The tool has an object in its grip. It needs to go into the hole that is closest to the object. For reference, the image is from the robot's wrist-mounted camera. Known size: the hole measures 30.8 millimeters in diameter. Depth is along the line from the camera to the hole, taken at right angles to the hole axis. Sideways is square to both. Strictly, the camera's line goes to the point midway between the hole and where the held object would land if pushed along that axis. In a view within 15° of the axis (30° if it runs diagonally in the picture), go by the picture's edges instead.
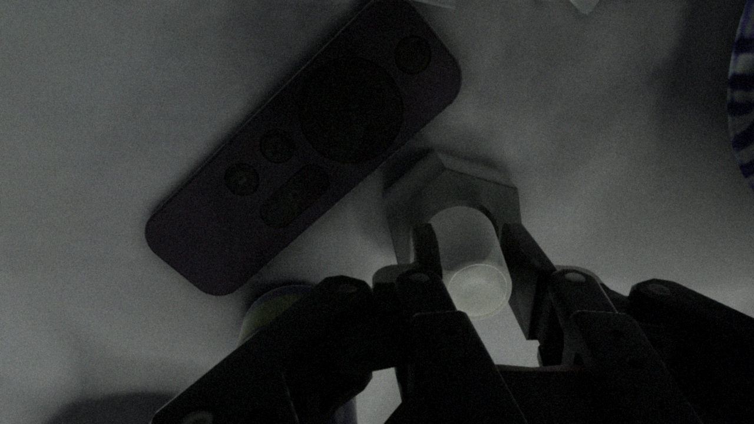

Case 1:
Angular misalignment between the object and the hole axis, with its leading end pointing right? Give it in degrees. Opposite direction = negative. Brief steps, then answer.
Leading end at (458, 239)
30 mm back along its center line: (473, 282)
If it were straight, that would be at (479, 281)
The difference has a component of 5.9 px left
At about 3.24 px/mm, that's 5.9 / 3.24 = 1.8 mm
Its back end leans asin(1.8 / 30) = 3° that way, so its leading end points right
=> 3

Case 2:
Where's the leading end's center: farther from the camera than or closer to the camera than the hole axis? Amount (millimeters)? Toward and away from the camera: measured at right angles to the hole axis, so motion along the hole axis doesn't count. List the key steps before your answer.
Leading end at (458, 239), hole at (458, 238)
Gap along the axis ≈ 4.7 mm
Pushed straight in, it lands at (455, 234)
Its miss has a component of 4.9 px closer to the camera
Scale that way ≈ 2.35 px/mm
Offset = 4.9 / 2.35 = 2.1 mm
=> 2.1 mm closer

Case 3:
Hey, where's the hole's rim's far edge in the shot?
(473, 269)

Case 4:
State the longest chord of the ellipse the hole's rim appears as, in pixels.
82

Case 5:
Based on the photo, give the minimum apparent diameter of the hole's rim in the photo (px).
71

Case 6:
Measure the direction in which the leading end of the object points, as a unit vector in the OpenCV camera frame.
[0.00, -0.39, 0.92]

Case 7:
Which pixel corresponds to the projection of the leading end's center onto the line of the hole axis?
(461, 243)
